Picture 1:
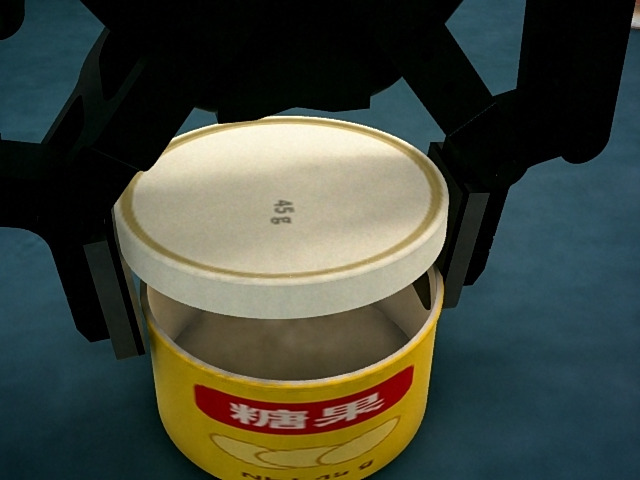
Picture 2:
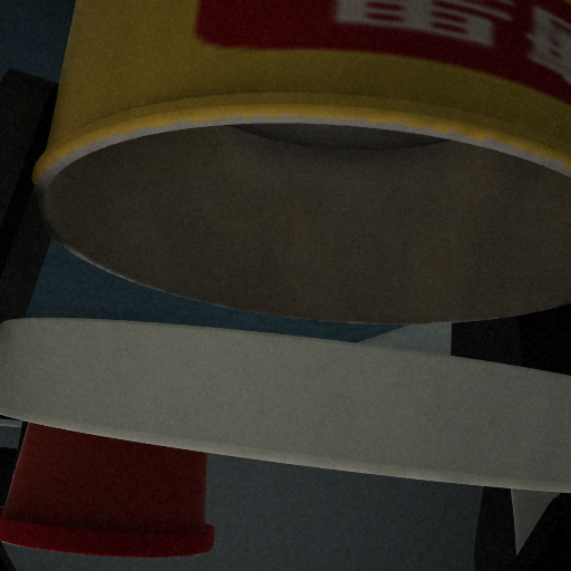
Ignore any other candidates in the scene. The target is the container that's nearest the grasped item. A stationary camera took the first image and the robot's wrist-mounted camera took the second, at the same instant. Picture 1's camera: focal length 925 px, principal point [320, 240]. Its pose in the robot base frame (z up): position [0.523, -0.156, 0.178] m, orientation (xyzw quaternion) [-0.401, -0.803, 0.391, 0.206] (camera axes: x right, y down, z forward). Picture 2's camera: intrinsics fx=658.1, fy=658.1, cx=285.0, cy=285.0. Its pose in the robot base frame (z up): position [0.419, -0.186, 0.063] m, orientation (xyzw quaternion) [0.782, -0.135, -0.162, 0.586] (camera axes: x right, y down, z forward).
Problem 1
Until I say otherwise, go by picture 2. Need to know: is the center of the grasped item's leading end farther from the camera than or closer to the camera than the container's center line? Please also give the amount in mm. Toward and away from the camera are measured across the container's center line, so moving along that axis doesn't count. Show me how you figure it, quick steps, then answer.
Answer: Picture 2: leading end at [316, 370], container at [327, 261]
Picture 1: leading end at [283, 220], container at [292, 275]
Let g be the gap along the axis, d the offset away from picture 2's camera, and s the offset to the right in picture 2
s ≈ -0.3 mm
In picture 2 it looks 13.9 mm out along the axis: 0.95 g + 0.3 d = 13.9
In picture 1 it looks -2.1 mm across the axis (right is positive): -0.5 d - 0.86 s = -2.1
Solving: g = 13.1 mm, d = 4.7 mm
=> Farther, 4.7 mm
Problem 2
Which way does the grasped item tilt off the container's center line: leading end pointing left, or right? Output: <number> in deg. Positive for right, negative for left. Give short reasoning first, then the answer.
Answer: Leading end at [316, 370]
10 mm back along its center line: [307, 449]
If it were straight, that would be at [309, 450]
The difference has a component of 2.2 px left
At about 8.04 px/mm, that's 2.2 / 8.04 = 0.3 mm
Its tail end leans asin(0.3 / 10) = 2° that way, so its leading end points right
=> 2
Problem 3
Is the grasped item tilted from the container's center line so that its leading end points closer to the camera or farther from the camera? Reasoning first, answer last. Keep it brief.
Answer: If it were straight, the grasped item would be seen about 82° from end-on
It's seen about 87° from end-on
Its tail end leans 87 - 82 = 5° farther from the camera, so its leading end points closer to the camera
=> Closer
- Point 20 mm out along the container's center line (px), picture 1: [292, 206]
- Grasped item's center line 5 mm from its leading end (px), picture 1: [282, 201]
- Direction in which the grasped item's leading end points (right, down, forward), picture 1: [0.00, 0.84, 0.54]
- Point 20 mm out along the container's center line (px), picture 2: [314, 422]
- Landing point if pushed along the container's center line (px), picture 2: [324, 272]
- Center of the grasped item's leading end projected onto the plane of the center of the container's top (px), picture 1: [283, 263]
